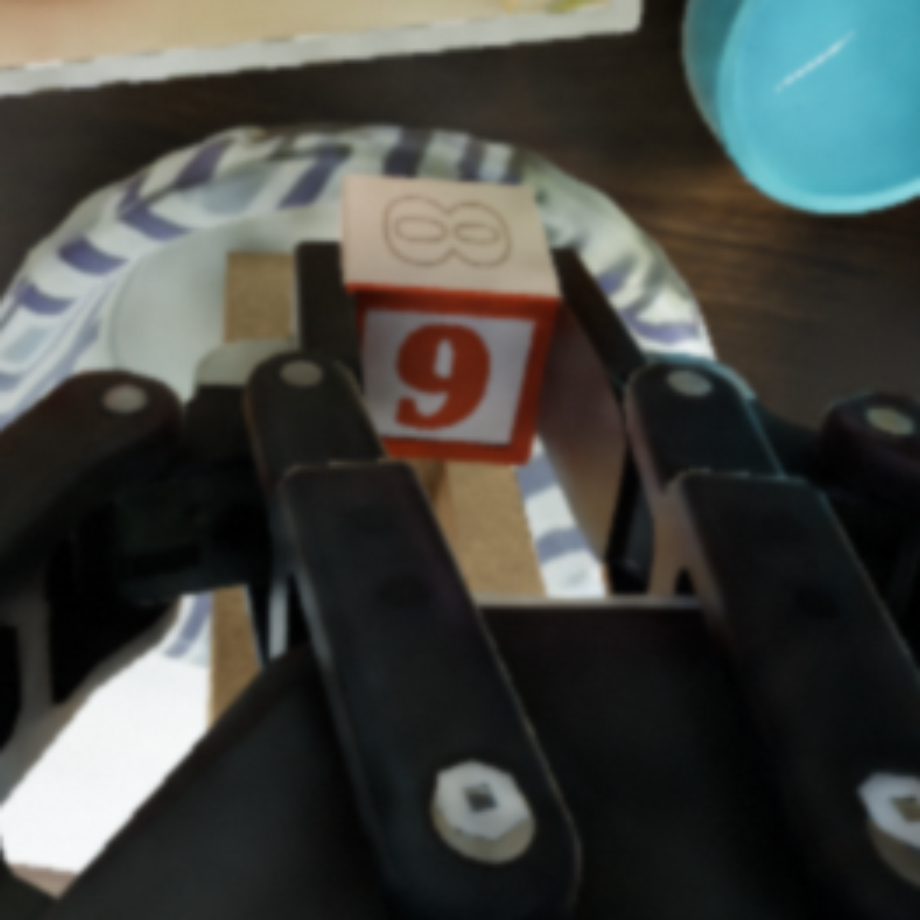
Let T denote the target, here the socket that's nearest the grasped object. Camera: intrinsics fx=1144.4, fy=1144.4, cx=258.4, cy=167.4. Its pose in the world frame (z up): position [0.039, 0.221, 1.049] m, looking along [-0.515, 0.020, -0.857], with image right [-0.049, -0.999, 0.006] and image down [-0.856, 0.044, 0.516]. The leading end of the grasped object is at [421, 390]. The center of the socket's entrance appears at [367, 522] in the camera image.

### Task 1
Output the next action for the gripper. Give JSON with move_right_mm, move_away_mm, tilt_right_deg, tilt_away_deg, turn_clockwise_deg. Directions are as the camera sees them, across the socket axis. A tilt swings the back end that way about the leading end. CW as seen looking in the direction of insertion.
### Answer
{"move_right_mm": -5.0, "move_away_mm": -2.3, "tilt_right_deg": 1, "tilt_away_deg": 0, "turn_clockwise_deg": -3}
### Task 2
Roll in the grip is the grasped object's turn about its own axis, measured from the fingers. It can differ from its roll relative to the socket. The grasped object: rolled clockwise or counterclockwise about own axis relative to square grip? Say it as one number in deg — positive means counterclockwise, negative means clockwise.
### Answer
-2.9
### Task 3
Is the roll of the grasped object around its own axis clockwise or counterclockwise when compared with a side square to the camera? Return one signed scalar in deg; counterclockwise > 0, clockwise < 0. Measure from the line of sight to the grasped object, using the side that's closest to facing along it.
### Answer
+9.6
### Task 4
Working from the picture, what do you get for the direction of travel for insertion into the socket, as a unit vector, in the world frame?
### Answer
[-0.99, 0.11, 0.00]
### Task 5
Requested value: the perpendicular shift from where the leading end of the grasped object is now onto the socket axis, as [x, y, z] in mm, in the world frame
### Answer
[0.6, 5.4, 1.1]
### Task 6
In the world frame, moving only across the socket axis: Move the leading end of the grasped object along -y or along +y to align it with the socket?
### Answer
+y
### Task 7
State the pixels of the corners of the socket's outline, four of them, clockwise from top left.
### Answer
[274, 450], [444, 457], [473, 604], [277, 597]
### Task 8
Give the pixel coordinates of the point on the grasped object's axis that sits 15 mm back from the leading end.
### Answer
[433, 311]
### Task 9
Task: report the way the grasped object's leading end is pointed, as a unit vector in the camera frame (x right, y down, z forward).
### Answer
[-0.04, 0.86, 0.51]
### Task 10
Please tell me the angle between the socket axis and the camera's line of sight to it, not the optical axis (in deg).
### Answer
42.6
